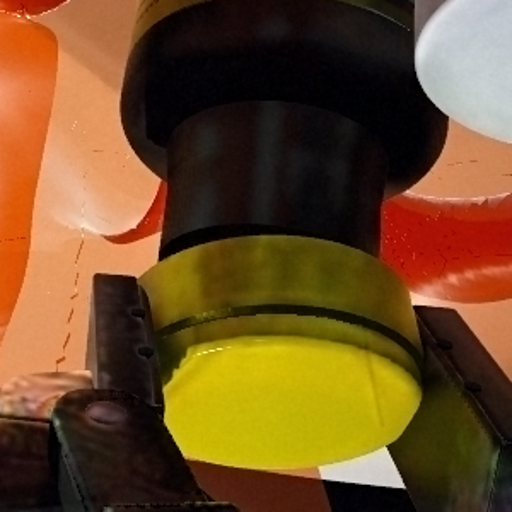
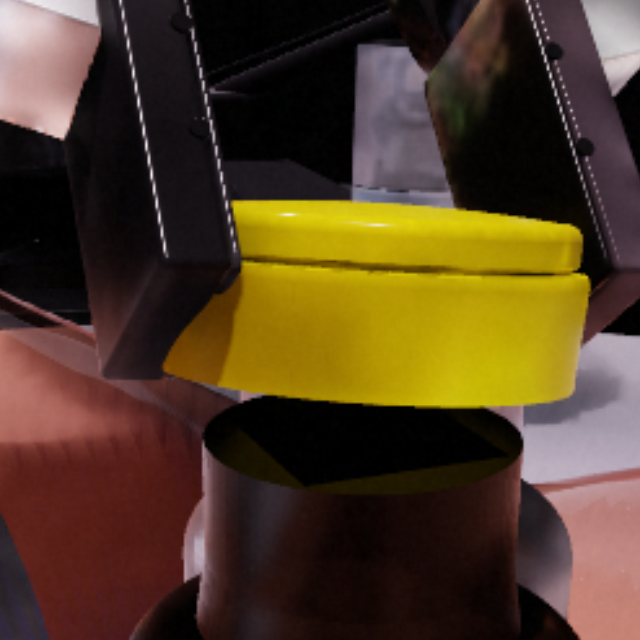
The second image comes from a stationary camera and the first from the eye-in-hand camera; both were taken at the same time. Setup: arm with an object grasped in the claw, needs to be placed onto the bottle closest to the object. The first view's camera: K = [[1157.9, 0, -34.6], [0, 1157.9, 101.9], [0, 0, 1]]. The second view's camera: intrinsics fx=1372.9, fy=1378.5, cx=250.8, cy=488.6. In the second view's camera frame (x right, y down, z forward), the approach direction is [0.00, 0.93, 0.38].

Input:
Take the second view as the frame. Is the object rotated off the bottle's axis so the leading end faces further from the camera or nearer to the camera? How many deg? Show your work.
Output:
If it were straight, the object would be seen about 73° from end-on
It's seen about 83° from end-on
Its tail end leans 83 - 73 = 10° further from the camera, so its leading end points nearer to the camera
Final answer: 10° nearer
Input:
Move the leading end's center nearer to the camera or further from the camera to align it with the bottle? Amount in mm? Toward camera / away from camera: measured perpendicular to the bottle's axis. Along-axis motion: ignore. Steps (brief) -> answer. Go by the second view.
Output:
The second view: leading end at [364, 373], bottle at [362, 434]
The first view: leading end at [264, 314], bottle at [266, 275]
Let g be the gap along the axis, d the offset away from the second view's camera, and s the offset to the right in the second view
s ≈ 0.0 mm
In the second view it looks 5.8 mm out along the axis: 0.94 g + 0.34 d = 5.8
In the first view it looks 5.4 mm out along the axis: 0.9 g - 0.35 d + 0.25 s = 5.4
Solving: g = 6.1 mm, d = 0.2 mm
Final answer: 0.2 mm nearer
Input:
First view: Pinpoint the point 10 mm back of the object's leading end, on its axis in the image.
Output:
[269, 378]
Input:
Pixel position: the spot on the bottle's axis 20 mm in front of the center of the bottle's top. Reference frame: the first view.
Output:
[255, 408]
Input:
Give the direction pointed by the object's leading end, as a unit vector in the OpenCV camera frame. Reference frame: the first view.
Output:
[0.09, -0.76, 0.65]
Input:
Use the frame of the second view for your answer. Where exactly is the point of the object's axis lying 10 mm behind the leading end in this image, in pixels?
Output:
[371, 268]
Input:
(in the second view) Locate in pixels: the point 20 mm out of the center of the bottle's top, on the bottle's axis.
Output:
[368, 230]
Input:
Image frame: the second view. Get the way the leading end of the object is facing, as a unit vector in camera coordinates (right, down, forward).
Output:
[-0.05, 0.98, 0.21]
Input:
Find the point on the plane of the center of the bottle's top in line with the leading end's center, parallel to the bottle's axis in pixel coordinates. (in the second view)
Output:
[362, 433]
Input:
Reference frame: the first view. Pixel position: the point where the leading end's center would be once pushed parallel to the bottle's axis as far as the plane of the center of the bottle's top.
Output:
[267, 275]
